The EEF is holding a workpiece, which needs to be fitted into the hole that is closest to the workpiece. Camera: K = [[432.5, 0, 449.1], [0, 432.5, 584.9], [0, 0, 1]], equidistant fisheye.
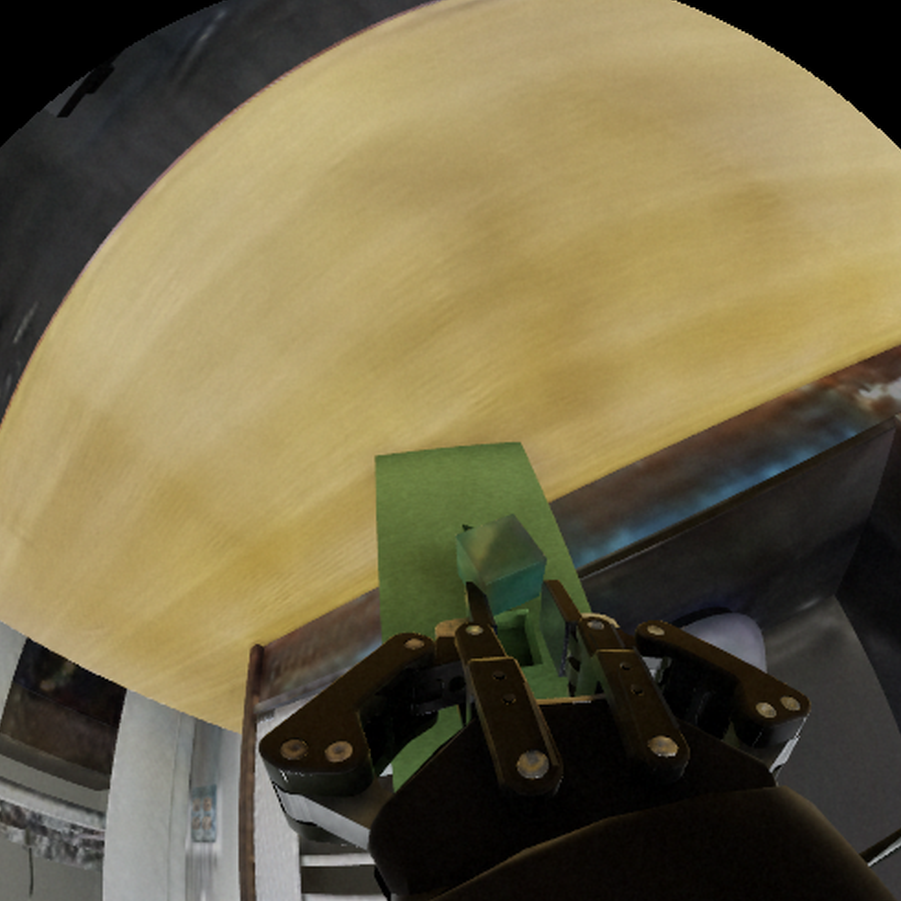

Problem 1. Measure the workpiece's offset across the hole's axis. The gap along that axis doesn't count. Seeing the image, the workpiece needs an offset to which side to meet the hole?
The right
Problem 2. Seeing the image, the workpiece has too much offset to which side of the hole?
The left
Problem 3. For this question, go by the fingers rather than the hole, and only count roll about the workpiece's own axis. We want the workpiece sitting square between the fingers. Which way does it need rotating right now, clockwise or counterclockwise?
It needs rotating clockwise, by 22°.
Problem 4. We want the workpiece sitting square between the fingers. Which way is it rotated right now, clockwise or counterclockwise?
Right now it's rotated counterclockwise, by 22°.
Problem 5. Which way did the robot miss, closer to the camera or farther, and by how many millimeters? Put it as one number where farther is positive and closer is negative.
+16 mm
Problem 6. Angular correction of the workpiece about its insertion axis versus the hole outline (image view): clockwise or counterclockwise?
clockwise
